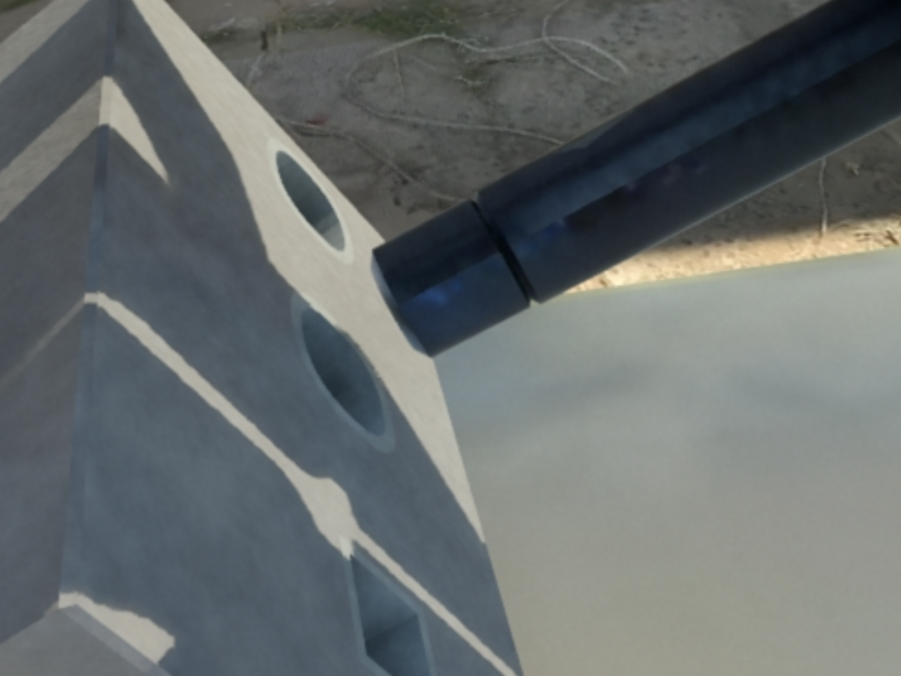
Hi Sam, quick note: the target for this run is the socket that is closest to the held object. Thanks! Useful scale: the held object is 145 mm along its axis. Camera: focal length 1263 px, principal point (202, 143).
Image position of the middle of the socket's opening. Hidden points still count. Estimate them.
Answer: (343, 370)
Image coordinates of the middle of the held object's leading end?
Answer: (392, 308)
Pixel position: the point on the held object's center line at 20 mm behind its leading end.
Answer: (585, 206)
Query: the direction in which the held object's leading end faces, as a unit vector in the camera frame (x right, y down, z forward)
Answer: [-0.86, 0.48, 0.14]
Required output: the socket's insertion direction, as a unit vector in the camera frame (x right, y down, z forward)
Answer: [-0.77, 0.56, 0.30]
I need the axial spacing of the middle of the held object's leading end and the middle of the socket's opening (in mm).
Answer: 5.9
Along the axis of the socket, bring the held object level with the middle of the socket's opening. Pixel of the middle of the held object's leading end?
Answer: (341, 341)
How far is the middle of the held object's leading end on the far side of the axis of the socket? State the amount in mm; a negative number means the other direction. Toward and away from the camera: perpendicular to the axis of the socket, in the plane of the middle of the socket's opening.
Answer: 4.3
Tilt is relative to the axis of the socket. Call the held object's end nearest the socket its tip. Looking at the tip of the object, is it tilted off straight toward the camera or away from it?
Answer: Toward
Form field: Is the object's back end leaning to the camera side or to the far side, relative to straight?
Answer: The back end leans 10° to the far side.
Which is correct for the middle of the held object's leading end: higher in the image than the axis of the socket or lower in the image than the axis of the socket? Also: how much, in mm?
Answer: 2.4 mm higher
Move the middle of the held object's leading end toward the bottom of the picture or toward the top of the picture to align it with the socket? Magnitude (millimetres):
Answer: 2.4 mm down
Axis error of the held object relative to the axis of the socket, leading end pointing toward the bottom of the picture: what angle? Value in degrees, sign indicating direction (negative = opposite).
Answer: -5
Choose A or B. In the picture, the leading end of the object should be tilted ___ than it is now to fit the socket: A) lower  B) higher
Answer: A
